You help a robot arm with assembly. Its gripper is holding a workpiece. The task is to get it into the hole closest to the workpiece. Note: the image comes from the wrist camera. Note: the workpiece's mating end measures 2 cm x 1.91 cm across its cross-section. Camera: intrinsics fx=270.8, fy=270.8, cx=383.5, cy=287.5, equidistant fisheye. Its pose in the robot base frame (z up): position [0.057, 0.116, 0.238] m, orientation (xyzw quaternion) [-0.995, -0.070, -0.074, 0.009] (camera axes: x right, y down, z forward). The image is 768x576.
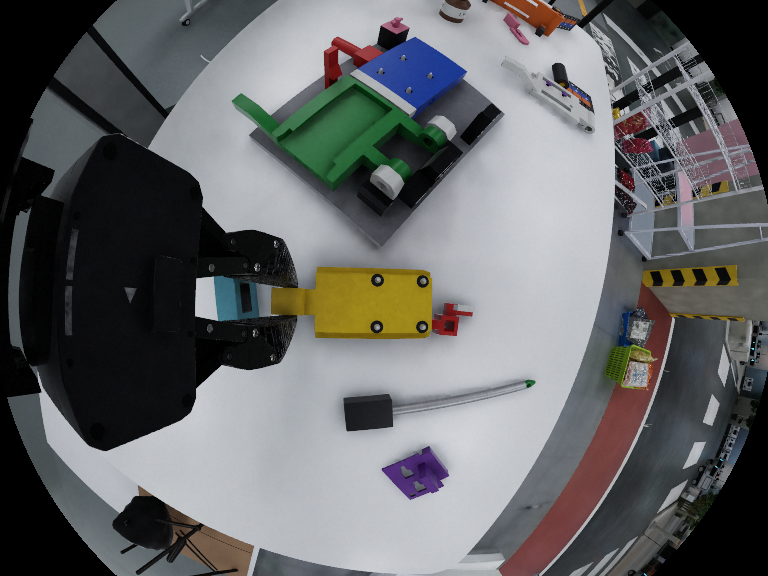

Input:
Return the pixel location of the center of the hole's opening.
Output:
(246, 297)
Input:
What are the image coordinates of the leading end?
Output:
(274, 301)
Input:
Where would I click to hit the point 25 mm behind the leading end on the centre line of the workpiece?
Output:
(305, 302)
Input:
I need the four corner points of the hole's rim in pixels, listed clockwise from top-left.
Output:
(239, 282), (249, 283), (251, 310), (242, 312)
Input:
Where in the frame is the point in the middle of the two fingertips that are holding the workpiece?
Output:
(292, 301)
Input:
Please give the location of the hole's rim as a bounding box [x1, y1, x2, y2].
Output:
[239, 282, 251, 312]
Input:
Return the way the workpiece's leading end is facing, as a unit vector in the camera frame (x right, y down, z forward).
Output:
[-0.99, -0.02, -0.12]
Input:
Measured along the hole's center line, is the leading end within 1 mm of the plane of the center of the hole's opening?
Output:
No
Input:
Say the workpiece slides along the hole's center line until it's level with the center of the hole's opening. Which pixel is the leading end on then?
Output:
(246, 304)
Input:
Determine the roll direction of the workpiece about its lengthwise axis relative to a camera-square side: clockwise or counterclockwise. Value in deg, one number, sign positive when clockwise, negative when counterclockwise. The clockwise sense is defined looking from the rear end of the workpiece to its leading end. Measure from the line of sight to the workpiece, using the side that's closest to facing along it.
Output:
0.2
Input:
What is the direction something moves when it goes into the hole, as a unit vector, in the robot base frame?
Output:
[-0.97, -0.24, 0.00]
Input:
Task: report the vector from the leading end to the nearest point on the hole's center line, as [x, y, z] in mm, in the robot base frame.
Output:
[-1.3, 5.3, -0.2]
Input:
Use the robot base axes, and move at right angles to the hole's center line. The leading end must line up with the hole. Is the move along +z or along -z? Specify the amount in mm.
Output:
Unclear from this view: probably between 8.0 mm -z and 2.0 mm +z. A closer look or another angle would help.
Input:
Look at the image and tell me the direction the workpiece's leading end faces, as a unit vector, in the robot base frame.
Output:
[-0.99, -0.12, -0.03]
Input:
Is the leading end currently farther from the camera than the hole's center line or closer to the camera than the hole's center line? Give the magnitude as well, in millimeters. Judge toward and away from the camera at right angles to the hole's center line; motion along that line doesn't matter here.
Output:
Unclear from this view: probably between 7.0 mm closer and 3.0 mm farther. A closer look or another angle would help.
